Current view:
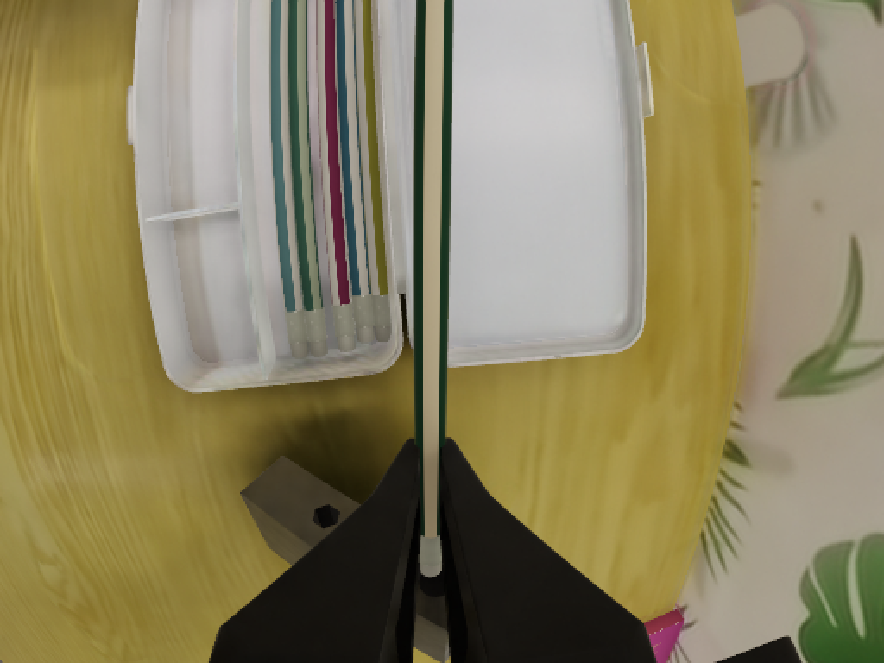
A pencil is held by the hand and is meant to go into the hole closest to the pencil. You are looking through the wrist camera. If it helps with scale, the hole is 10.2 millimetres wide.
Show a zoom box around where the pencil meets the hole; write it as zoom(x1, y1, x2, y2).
zoom(330, 460, 510, 640)
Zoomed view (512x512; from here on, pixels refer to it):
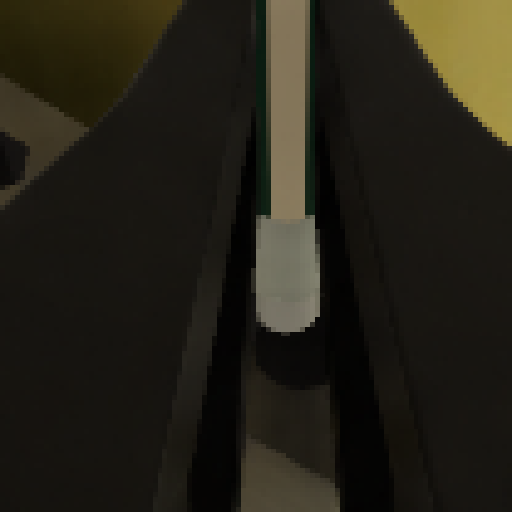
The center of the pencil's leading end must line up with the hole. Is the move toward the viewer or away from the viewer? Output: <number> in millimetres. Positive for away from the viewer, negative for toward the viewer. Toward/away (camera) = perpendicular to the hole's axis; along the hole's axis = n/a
-2.7
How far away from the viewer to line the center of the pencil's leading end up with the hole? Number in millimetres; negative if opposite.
-2.7
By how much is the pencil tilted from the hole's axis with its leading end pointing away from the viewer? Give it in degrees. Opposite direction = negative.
-14
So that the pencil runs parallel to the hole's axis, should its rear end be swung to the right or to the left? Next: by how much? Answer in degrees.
0 deg
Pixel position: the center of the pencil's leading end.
(287,313)
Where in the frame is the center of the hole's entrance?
(301,347)
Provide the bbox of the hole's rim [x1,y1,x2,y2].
[252, 305, 350, 390]
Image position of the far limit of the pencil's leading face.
(287,290)
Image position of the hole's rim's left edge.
(252,346)
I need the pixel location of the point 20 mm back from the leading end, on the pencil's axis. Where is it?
(287,184)
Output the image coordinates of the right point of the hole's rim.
(350,347)
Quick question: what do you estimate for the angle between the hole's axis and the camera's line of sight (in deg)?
24
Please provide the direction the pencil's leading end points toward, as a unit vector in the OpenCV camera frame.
[-0.01, 0.94, 0.34]
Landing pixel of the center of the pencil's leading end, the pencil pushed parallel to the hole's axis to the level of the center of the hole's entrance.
(287,325)
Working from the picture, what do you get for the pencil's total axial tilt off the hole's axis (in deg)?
14
